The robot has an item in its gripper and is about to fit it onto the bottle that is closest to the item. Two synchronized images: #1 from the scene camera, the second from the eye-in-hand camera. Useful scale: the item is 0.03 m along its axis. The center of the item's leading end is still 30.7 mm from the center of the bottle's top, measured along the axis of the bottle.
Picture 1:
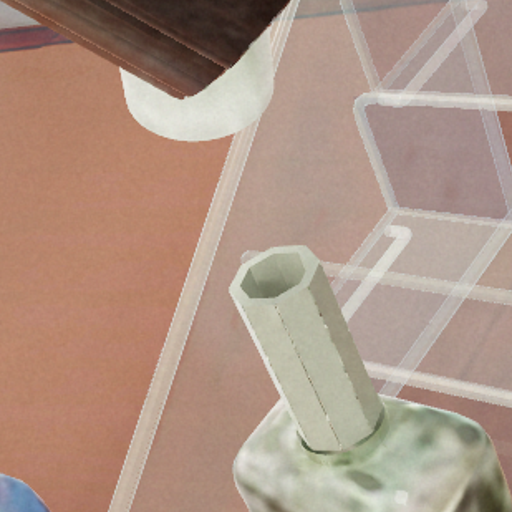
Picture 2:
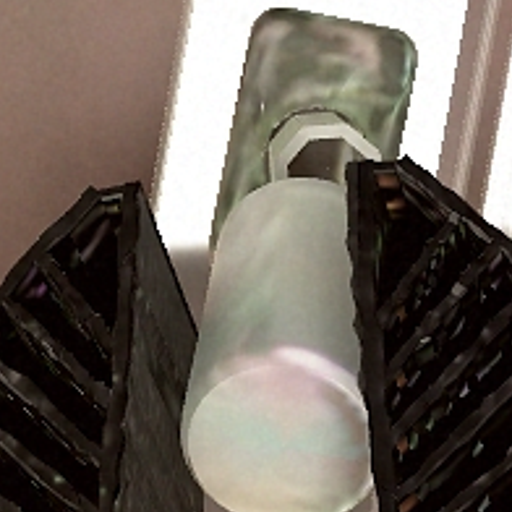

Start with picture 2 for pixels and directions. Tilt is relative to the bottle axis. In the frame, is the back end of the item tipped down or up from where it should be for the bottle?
down

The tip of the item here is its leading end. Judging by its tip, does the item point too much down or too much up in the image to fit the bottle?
up

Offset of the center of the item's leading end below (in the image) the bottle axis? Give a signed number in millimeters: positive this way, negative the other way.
5

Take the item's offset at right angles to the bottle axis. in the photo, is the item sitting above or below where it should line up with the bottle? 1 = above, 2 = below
2

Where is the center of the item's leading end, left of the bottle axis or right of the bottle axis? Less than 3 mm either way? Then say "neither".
Left

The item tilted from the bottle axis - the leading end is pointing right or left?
Right

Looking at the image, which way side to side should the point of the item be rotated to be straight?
Left

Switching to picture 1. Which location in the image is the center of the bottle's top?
(273, 275)

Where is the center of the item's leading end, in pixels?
(199, 87)

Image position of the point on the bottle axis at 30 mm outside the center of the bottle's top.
(182, 75)

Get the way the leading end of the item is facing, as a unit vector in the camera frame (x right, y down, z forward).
[0.04, 0.59, 0.80]

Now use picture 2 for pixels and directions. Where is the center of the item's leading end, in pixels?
(305, 258)

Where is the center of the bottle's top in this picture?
(328, 178)

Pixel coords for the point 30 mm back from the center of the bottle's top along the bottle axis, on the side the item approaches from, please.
(347, 205)

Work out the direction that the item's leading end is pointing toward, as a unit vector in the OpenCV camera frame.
[0.10, -0.39, 0.91]

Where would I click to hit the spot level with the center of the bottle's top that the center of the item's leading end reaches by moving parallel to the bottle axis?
(293, 222)

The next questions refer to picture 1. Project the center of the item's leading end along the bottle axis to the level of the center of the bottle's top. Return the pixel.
(293, 296)
